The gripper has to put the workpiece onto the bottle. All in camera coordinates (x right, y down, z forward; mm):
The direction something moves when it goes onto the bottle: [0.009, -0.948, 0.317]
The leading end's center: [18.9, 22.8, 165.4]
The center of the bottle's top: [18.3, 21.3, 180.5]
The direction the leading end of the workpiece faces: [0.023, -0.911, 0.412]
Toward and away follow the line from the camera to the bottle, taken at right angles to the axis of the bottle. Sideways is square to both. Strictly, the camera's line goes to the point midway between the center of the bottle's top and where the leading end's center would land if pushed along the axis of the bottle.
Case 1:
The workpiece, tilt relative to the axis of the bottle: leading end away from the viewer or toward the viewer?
away

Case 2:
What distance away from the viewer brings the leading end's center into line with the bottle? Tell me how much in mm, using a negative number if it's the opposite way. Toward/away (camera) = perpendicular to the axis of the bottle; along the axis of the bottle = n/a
13.7

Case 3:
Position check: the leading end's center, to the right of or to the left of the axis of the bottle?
right

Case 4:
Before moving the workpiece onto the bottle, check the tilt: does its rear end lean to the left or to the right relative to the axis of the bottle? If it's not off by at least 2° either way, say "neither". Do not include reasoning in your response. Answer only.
neither
